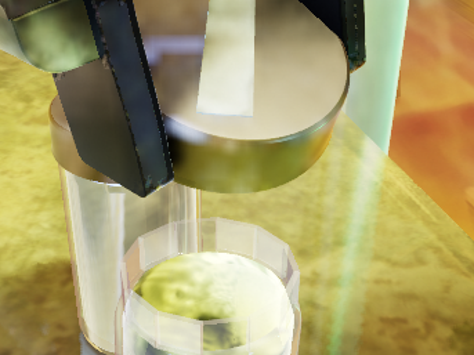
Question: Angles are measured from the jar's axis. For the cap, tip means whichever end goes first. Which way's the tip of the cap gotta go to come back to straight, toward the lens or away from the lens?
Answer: Toward

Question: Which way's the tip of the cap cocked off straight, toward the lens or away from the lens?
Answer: Away

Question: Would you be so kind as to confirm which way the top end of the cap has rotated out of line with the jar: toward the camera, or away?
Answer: Toward

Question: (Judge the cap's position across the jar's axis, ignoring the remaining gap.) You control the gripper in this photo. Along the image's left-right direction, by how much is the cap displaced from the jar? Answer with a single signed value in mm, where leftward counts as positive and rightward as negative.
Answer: -1.7 mm

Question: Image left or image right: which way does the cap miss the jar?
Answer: Image right

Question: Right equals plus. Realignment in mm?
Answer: -1.7 mm

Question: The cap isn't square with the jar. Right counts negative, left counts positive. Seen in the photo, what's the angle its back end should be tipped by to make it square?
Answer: 9°
